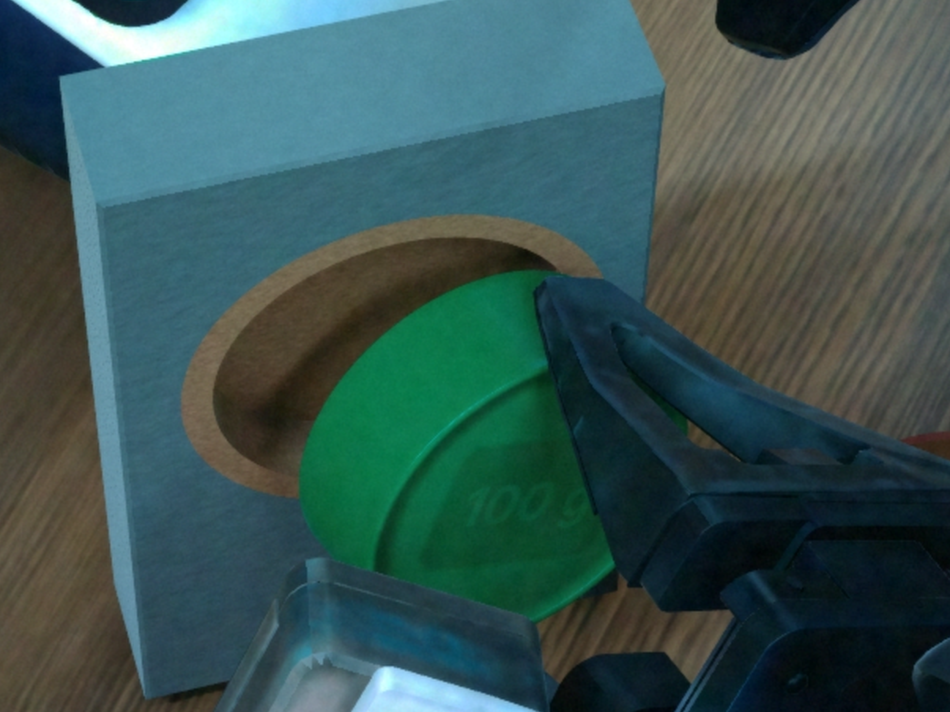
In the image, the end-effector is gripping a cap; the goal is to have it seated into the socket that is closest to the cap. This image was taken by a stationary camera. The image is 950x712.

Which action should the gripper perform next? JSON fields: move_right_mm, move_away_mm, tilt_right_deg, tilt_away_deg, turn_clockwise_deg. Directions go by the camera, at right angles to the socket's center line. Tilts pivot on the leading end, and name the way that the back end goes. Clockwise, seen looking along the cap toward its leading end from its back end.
{"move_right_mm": -7.4, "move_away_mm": -6.5, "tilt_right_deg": -16, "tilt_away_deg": 4, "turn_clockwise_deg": 0}
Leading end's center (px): [461, 420]
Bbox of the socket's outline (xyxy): [213, 237, 579, 480]
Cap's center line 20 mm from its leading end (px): [520, 490]
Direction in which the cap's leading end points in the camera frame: [-0.51, -0.60, 0.61]
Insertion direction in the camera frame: [-0.28, -0.76, 0.58]
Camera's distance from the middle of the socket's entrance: 62.8 cm
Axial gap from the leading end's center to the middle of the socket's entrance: 0.0118 m
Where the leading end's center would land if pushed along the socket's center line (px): [443, 369]
